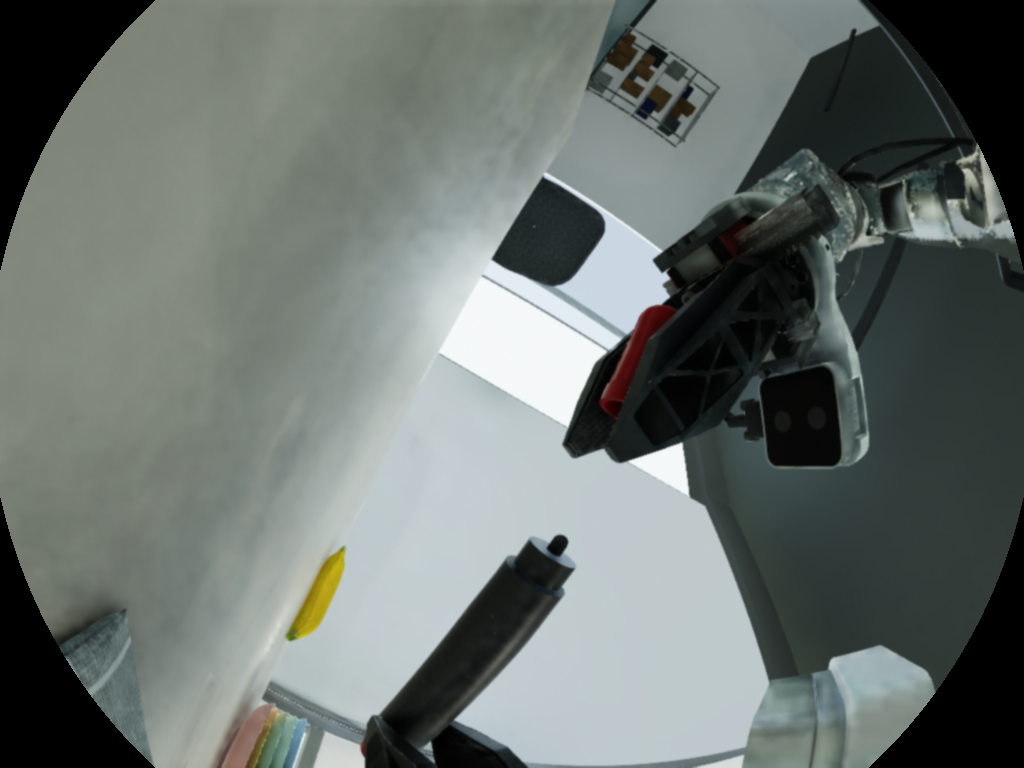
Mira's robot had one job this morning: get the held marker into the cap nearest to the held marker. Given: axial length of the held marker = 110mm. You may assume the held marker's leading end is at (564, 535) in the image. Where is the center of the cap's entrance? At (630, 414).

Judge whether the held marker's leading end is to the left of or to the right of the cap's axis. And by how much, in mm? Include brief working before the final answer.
Leading end at (564, 535), cap at (630, 414)
Gap along the axis ≈ 35.7 mm
Pushed straight in, it lands at (623, 411)
Its miss has a component of 7.4 px left
Scale that way ≈ 3.7 px/mm
Offset = 7.4 / 3.7 = 2.0 mm
=> 2.0 mm left
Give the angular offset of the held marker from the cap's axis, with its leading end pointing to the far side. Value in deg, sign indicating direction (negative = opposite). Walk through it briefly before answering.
If it were straight, the held marker would be seen about 93° from end-on
It's seen about 100° from end-on
Its tail end leans 100 - 93 = 7° to the far side, so its leading end points to the near side
=> -7
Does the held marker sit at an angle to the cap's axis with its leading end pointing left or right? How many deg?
7° right
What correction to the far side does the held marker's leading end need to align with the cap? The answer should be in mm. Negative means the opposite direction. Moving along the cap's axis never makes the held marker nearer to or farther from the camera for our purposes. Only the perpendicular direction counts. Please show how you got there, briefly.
Leading end at (564, 535), cap at (630, 414)
Gap along the axis ≈ 35.7 mm
Pushed straight in, it lands at (623, 411)
Its miss has a component of 1.0 px to the near side
Scale that way ≈ 1.17 px/mm
Offset = 1.0 / 1.17 = 0.9 mm
=> 0.9
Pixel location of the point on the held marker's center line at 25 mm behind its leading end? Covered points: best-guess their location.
(510, 609)
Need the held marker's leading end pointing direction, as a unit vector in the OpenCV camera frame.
[0.54, -0.83, 0.10]
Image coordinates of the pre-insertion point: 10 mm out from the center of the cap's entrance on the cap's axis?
(615, 448)
